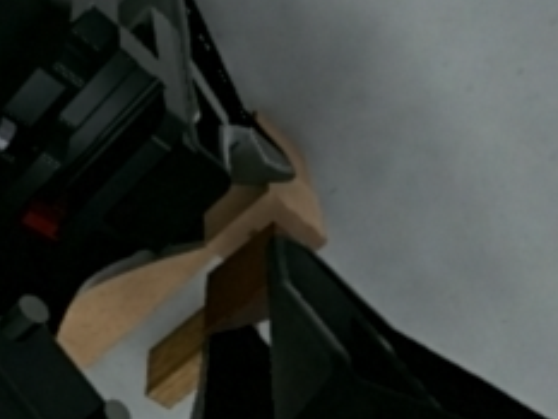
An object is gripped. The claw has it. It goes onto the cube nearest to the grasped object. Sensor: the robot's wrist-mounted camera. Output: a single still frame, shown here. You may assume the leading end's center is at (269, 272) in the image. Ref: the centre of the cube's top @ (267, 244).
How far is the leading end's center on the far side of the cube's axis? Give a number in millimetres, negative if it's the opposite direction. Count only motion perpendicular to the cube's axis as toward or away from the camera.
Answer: 0
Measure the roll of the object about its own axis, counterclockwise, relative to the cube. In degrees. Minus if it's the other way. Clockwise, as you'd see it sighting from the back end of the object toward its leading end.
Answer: -1
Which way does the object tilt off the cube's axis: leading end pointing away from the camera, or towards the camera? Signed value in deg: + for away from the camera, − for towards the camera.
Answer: 1
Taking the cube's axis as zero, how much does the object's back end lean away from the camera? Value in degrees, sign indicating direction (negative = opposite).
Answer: -1
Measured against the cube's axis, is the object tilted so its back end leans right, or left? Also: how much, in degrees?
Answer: 3° left
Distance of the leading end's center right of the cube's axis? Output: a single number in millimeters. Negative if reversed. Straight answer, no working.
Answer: -1
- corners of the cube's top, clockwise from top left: (203, 247), (269, 190), (330, 242), (266, 294)
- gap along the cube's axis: 15 mm
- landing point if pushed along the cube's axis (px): (265, 244)
